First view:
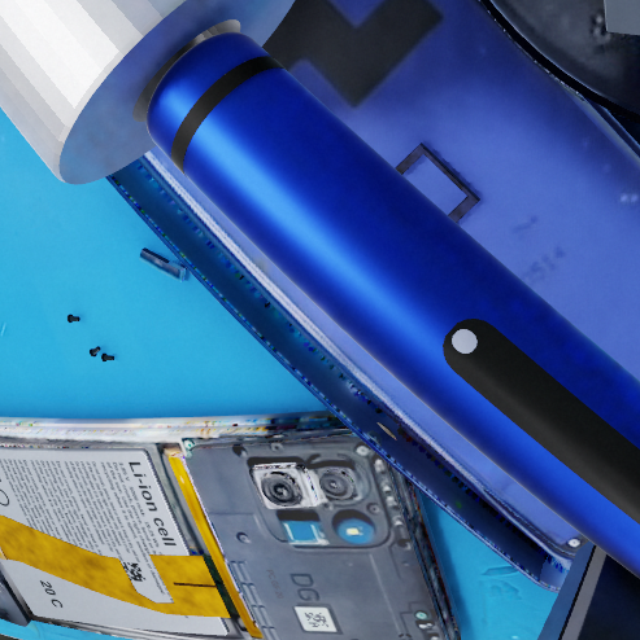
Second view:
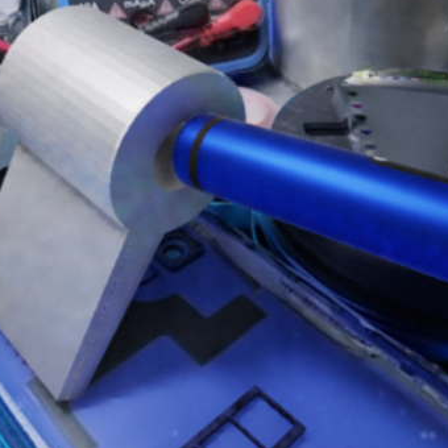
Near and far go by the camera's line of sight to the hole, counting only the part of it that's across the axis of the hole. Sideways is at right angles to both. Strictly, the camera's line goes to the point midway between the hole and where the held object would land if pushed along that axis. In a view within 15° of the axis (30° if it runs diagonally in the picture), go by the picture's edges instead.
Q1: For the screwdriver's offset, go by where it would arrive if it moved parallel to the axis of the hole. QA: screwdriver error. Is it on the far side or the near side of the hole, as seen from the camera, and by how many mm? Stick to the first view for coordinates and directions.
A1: Near side, 3.0 mm
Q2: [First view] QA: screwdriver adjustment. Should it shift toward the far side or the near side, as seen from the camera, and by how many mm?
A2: Far side, 3.0 mm
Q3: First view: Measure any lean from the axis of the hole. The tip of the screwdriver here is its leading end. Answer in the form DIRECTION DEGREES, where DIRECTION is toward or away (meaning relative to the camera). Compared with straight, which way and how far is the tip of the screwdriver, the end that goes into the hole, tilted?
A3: away 11.7
